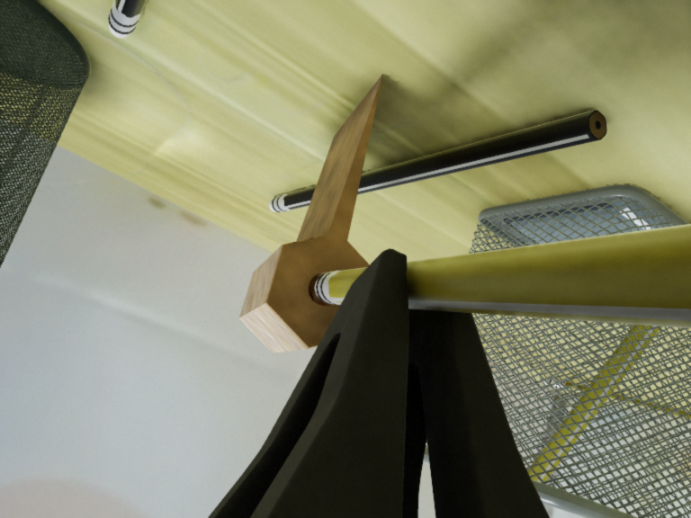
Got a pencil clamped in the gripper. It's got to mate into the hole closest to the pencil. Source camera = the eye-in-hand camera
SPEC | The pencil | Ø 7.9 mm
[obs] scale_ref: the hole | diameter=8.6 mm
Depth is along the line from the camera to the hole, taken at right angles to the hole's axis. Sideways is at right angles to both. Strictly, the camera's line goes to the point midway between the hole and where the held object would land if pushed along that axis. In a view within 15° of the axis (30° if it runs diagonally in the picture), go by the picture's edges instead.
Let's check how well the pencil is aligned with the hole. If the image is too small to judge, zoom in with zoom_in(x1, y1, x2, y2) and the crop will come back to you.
zoom_in(280, 260, 380, 360)
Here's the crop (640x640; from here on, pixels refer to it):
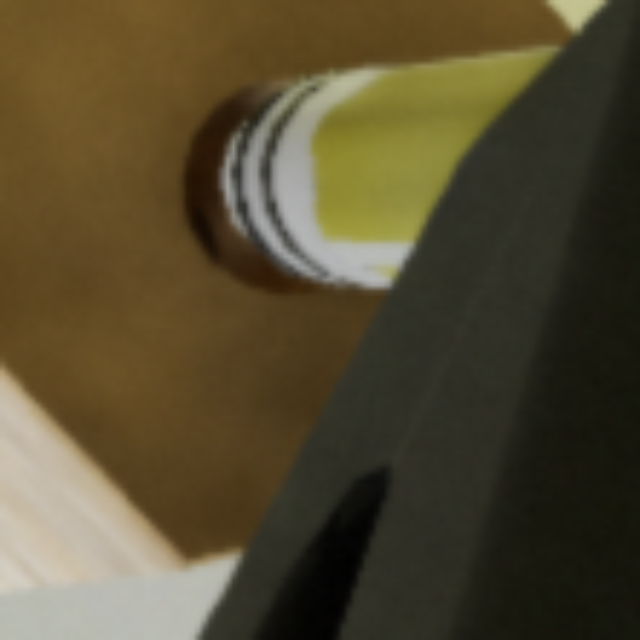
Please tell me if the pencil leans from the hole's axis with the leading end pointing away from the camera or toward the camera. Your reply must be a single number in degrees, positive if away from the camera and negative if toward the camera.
4
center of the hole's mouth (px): (288, 187)
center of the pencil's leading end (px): (301, 179)
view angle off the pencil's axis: 13°
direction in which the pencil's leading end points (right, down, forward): [-0.25, 0.05, 0.97]
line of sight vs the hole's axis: 16°
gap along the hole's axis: 2.1 mm
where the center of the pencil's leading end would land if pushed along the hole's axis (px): (288, 185)
